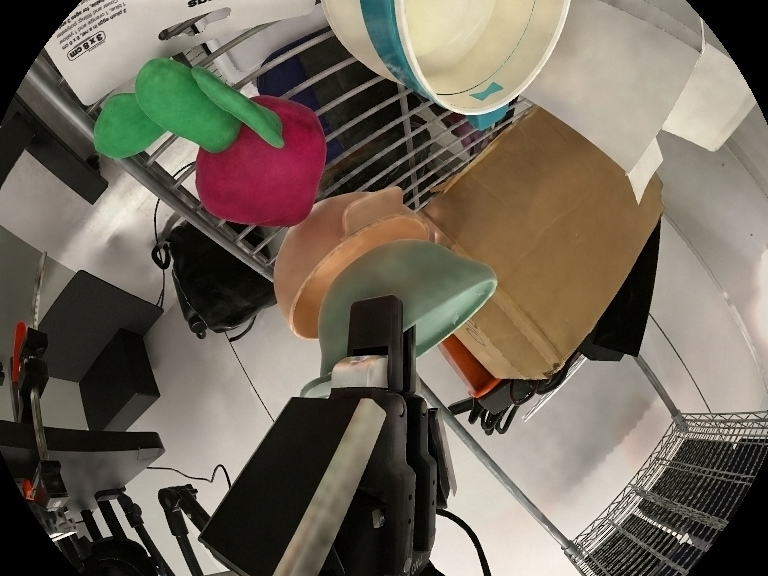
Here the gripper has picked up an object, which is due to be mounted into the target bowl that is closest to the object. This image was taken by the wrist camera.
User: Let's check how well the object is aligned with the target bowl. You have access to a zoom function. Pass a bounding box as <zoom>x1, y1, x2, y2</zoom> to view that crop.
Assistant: <zoom>140, 100, 450, 410</zoom>
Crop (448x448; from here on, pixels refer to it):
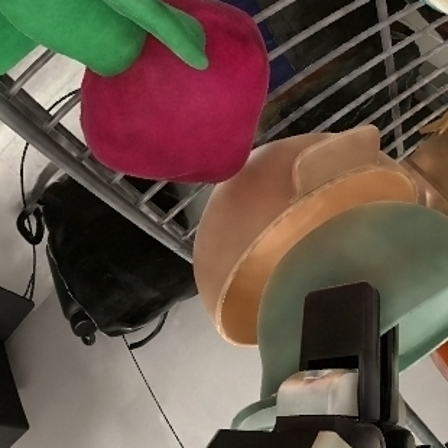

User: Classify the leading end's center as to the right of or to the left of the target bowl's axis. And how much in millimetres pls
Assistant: 5.9 mm right

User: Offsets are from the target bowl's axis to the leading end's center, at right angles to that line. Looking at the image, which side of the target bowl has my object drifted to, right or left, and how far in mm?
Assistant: Right, 5.9 mm

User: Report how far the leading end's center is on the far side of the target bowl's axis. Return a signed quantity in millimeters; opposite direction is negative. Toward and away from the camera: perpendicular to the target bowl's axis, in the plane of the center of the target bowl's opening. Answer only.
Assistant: -11.2

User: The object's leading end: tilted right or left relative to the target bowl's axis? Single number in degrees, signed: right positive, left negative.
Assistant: 6

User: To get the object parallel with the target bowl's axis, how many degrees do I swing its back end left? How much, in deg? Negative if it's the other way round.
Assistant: -6

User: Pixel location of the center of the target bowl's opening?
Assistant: [326, 266]

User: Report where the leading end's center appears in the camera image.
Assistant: [338, 261]

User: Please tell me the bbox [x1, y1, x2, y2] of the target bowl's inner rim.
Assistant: [221, 171, 414, 343]

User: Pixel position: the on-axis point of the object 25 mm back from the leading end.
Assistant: [369, 305]

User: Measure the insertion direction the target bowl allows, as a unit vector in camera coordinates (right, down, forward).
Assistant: [-0.62, -0.71, 0.35]

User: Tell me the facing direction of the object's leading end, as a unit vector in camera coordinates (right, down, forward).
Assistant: [-0.54, -0.76, 0.36]

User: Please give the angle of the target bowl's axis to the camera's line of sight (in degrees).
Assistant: 67

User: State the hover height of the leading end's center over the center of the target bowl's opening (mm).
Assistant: 6.7

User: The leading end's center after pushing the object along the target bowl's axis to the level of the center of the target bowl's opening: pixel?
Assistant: [329, 251]

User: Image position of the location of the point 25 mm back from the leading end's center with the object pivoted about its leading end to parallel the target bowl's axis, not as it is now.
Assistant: [373, 301]

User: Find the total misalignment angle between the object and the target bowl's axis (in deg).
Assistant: 6
